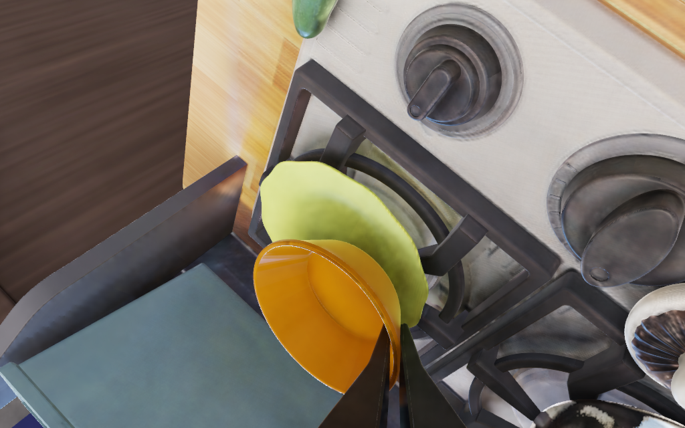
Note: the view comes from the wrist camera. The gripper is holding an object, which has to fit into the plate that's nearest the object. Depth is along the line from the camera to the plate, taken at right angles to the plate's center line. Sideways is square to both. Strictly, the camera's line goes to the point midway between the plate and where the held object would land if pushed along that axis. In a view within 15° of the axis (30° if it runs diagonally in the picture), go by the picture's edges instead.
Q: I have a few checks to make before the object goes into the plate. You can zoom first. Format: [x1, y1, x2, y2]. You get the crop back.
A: [160, 38, 550, 428]
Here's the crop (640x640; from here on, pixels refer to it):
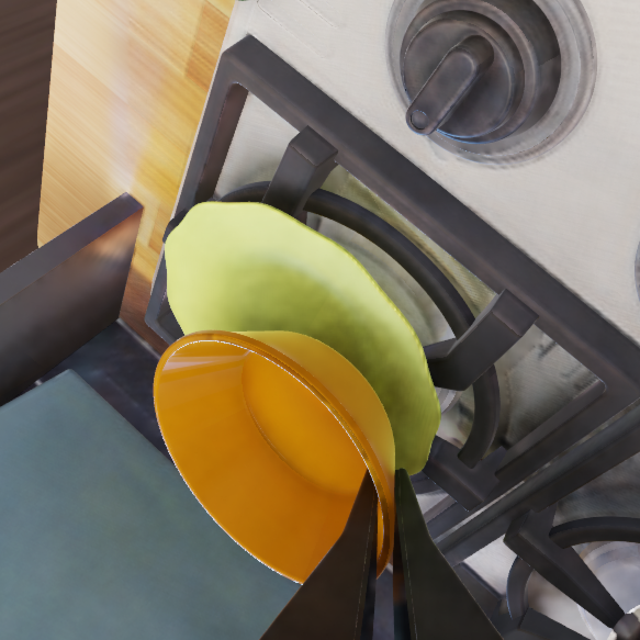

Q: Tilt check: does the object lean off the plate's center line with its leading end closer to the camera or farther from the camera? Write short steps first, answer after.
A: Leading end at (317, 411)
20 mm back along its center line: (275, 452)
If it were straight, that would be at (275, 457)
The difference has a component of 2.7 px closer to the camera
At about 1.8 px/mm, that's 2.7 / 1.8 = 1.5 mm
Its rear end leans asin(1.5 / 20) = 4° that way, so its leading end points farther from the camera
So: farther

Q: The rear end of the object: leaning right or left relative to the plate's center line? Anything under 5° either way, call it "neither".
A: neither

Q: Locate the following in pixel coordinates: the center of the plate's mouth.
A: (285, 354)

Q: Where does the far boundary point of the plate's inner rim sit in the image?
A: (240, 405)

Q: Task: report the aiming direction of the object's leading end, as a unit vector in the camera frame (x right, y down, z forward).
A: [0.59, -0.45, 0.67]

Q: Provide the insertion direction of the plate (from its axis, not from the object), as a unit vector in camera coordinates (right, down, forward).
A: [0.59, -0.52, 0.62]

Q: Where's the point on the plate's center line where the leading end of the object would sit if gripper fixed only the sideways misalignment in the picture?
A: (272, 367)

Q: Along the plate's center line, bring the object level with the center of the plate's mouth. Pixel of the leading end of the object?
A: (329, 398)
